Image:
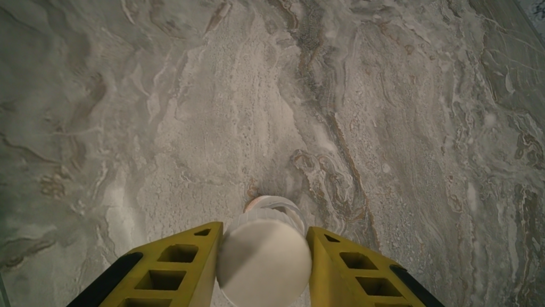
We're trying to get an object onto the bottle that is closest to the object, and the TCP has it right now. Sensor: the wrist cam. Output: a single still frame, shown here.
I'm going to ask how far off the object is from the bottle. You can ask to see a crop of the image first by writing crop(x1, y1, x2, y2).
crop(160, 127, 340, 307)
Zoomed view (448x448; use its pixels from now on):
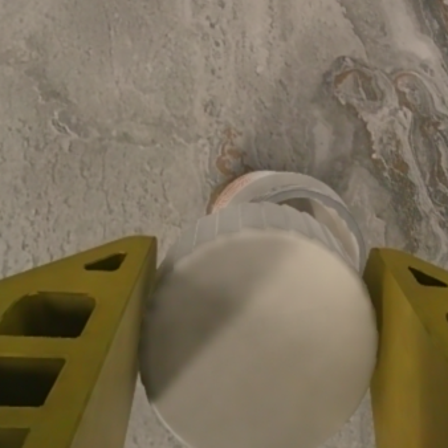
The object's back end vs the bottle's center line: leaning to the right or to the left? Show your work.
Leading end at (256, 306)
10 mm back along its center line: (259, 332)
If it were straight, that would be at (262, 321)
The difference has a component of 3.1 px to the left
At about 5.6 px/mm, that's 3.1 / 5.6 = 0.6 mm
Its back end leans asin(0.6 / 10) = 3° that way, so its leading end points to the right
=> Left
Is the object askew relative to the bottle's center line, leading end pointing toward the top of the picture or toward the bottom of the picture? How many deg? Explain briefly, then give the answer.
Leading end at (256, 306)
10 mm back along its center line: (259, 332)
If it were straight, that would be at (262, 321)
The difference has a component of 11.4 px toward the bottom of the picture
At about 6.04 px/mm, that's 11.4 / 6.04 = 1.9 mm
Its back end leans asin(1.9 / 10) = 11° that way, so its leading end points toward the top of the picture
=> Up, 11 deg
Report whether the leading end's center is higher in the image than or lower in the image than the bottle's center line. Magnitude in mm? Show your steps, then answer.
Leading end at (256, 306), bottle at (300, 260)
Gap along the axis ≈ 29.4 mm
Pushed straight on, it lands at (243, 275)
Its miss has a component of 14.0 px toward the bottom of the picture
Scale that way ≈ 4.16 px/mm
Offset = 14.0 / 4.16 = 3.4 mm
=> Lower, 3.4 mm
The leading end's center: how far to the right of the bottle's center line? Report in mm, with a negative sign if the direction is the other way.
-14.6
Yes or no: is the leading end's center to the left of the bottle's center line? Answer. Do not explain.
Yes
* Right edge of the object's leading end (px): (360, 305)
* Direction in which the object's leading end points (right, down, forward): [-0.09, -0.01, 1.00]
